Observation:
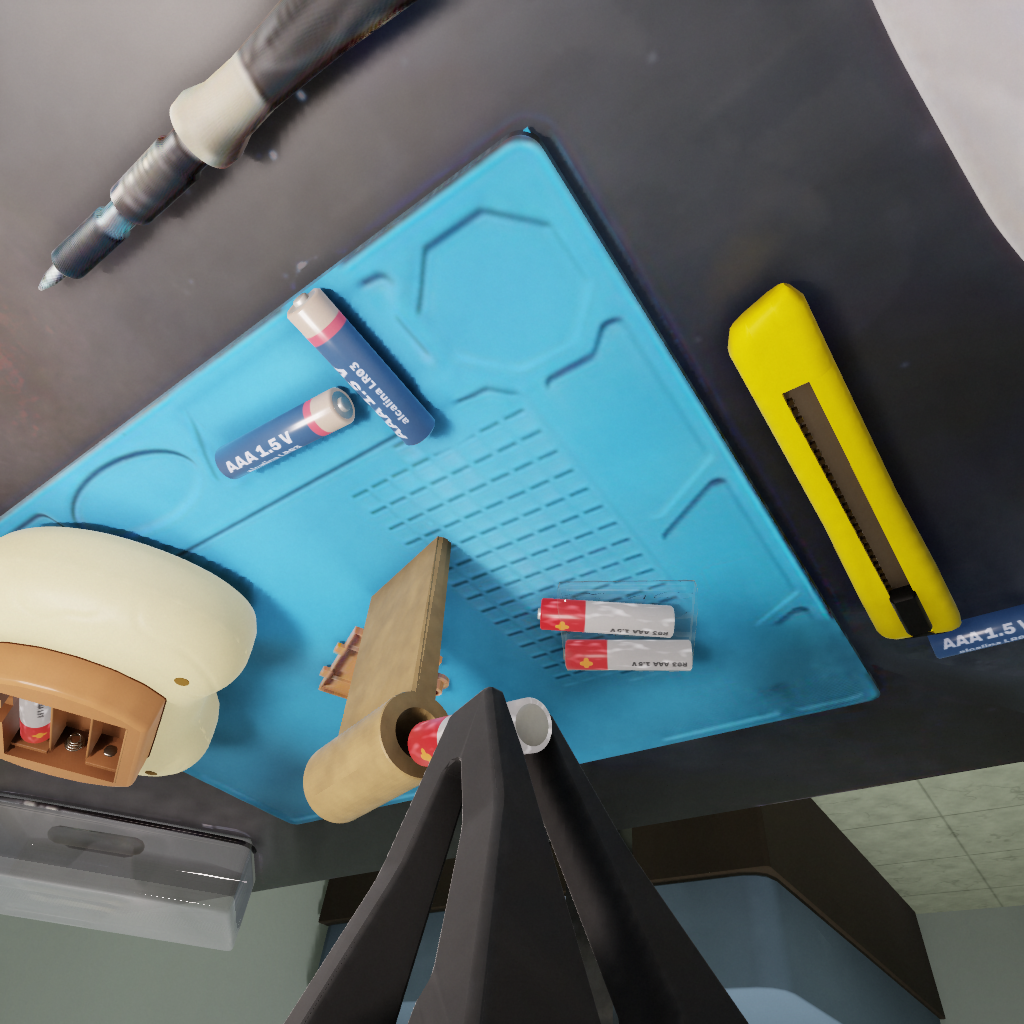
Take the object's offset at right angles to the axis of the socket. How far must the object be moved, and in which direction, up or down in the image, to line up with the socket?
2.8 mm up

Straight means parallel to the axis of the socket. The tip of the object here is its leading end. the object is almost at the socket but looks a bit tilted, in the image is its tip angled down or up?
its tip is angled up.

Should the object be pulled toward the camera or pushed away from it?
pushed

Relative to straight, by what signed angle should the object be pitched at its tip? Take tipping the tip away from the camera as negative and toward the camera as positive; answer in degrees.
+10°

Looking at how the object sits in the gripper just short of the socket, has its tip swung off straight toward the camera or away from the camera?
Its tip has swung 10° away from the camera.
